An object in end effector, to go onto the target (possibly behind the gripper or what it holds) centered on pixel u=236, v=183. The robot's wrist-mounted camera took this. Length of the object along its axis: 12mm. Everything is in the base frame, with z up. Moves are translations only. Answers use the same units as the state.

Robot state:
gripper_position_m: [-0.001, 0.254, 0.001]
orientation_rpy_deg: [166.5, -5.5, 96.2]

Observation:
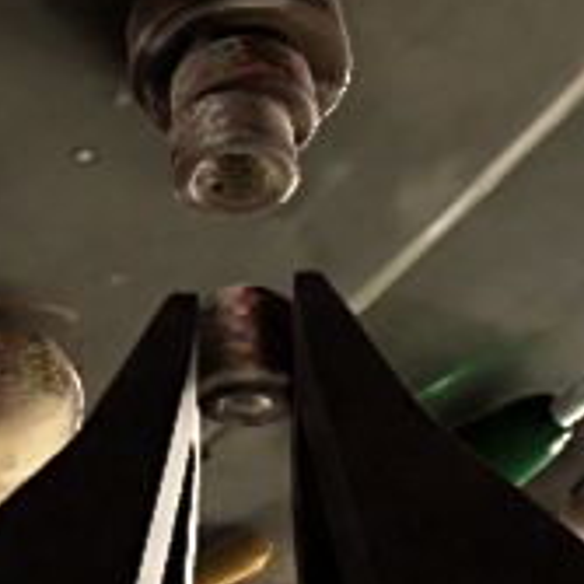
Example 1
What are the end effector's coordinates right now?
[-0.001, 0.254, 0.001]
